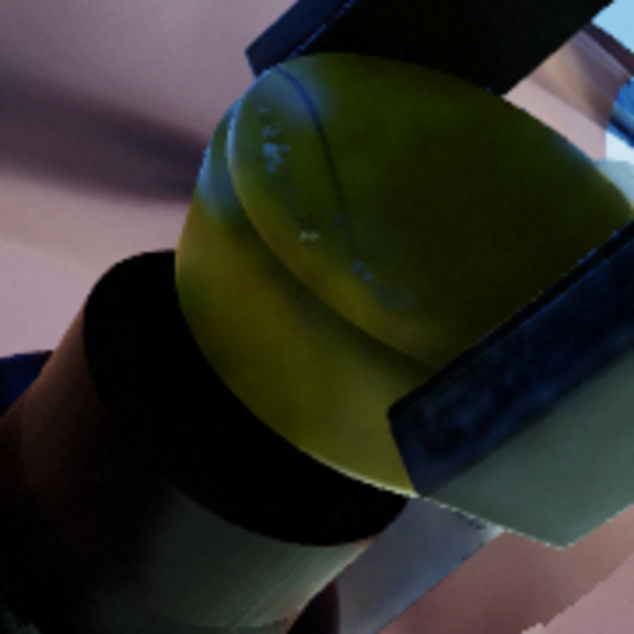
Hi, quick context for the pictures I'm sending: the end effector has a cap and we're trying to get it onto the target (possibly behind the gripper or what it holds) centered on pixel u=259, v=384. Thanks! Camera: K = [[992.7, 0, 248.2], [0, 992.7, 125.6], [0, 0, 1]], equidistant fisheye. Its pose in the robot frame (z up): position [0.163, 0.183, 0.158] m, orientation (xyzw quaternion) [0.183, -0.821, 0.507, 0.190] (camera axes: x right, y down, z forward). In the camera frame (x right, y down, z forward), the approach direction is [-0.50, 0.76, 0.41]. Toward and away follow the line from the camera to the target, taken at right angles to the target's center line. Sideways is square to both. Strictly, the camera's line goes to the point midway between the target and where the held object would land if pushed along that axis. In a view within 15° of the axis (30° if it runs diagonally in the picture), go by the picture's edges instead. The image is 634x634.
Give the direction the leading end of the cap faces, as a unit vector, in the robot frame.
[-0.18, -0.09, -0.98]
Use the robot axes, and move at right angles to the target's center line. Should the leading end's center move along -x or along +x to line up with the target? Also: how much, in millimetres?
+x, 8.5 mm
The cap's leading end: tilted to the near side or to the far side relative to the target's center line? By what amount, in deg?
far side, 9 deg
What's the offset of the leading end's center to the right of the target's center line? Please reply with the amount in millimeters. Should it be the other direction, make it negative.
5.1
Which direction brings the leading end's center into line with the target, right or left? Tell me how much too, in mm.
left, 5.1 mm
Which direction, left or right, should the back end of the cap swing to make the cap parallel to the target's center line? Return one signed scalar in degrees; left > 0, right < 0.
-8
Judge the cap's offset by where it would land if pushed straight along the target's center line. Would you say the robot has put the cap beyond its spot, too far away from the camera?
Yes
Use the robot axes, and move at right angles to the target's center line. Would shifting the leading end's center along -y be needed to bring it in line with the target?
no
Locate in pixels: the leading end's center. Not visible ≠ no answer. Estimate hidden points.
(396, 312)
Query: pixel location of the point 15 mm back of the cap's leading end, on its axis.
(472, 181)
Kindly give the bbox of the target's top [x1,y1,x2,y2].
[82, 249, 414, 544]
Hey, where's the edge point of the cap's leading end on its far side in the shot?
(461, 217)
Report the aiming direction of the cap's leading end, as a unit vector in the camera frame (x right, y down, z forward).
[-0.32, 0.80, 0.51]
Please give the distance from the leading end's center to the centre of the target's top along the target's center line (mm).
7.8 mm
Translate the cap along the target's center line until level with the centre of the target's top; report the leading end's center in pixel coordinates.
(347, 370)
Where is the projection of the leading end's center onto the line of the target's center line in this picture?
(308, 322)
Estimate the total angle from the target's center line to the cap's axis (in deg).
12 deg
